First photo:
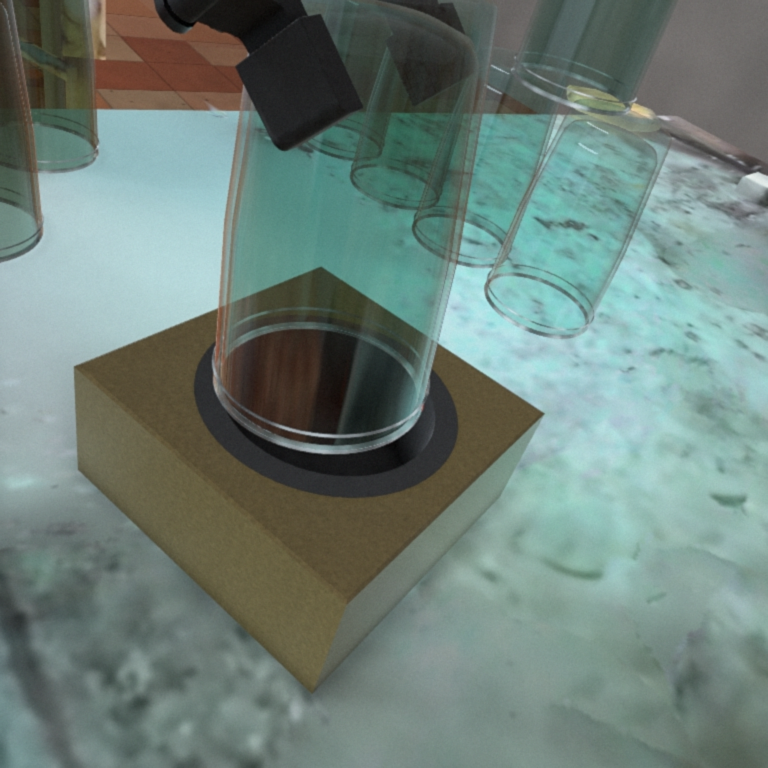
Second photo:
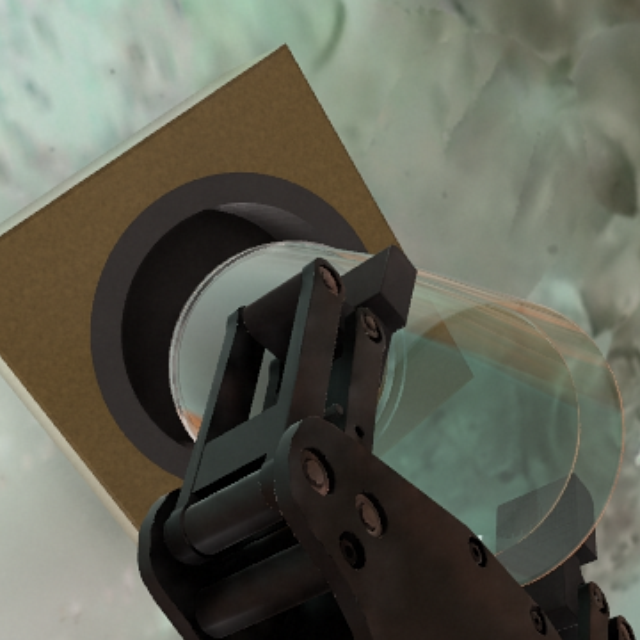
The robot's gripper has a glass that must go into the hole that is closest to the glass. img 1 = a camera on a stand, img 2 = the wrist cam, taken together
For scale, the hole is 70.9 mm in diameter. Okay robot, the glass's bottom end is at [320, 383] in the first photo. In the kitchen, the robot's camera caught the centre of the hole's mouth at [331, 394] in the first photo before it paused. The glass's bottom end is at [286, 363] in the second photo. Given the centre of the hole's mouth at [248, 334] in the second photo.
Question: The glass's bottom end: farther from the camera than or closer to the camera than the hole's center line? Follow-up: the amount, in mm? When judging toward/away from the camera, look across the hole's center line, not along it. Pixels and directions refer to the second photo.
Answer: farther, 7.8 mm
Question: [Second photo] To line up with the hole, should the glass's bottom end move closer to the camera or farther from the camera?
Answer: closer
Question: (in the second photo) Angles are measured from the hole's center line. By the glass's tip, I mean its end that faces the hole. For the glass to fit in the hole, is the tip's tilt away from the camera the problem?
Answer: Yes
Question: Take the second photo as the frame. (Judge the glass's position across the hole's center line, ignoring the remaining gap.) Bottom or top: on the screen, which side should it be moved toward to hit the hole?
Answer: top
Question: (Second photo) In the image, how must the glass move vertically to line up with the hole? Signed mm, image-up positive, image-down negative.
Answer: +5.7 mm
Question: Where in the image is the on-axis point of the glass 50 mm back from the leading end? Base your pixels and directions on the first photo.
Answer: [344, 233]
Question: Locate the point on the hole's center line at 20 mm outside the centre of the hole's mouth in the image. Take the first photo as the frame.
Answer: [344, 346]
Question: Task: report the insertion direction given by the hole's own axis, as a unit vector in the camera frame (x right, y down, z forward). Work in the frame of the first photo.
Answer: [-0.25, 0.75, 0.62]
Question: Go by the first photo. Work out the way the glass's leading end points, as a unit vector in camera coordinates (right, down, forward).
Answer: [-0.18, 0.79, 0.58]
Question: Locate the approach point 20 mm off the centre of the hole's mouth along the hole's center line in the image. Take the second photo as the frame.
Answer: [278, 339]
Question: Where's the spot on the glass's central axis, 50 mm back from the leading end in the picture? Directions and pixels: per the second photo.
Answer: [361, 394]
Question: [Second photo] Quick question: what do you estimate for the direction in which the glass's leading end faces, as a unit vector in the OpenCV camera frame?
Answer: [-0.38, -0.20, 0.90]
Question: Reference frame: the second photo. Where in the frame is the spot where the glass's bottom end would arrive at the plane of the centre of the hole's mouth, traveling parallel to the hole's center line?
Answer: [270, 360]
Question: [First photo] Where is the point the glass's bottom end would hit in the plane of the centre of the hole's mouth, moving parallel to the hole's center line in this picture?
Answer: [314, 408]
